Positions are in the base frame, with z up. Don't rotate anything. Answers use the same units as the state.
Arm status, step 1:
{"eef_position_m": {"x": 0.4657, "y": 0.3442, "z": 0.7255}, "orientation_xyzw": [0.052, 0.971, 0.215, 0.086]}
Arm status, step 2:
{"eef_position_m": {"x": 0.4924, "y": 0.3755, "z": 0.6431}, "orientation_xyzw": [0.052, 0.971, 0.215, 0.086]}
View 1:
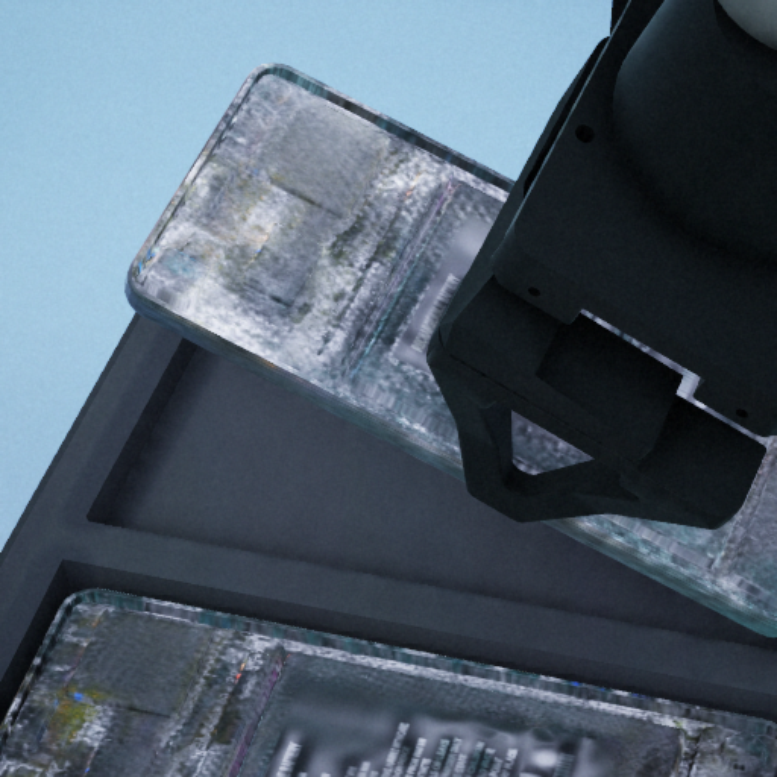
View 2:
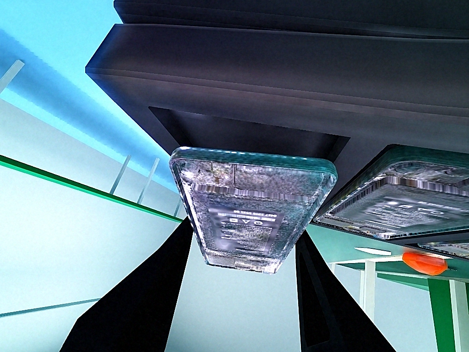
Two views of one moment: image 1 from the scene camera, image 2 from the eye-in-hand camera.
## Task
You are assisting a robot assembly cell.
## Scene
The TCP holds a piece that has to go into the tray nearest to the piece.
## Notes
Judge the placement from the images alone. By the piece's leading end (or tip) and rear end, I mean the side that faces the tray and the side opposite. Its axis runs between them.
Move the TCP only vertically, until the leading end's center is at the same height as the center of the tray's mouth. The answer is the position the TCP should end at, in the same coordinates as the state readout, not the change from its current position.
{"x": 0.4924, "y": 0.3755, "z": 0.6069}

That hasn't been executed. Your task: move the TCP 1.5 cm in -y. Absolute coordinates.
{"x": 0.4924, "y": 0.3605, "z": 0.6431}
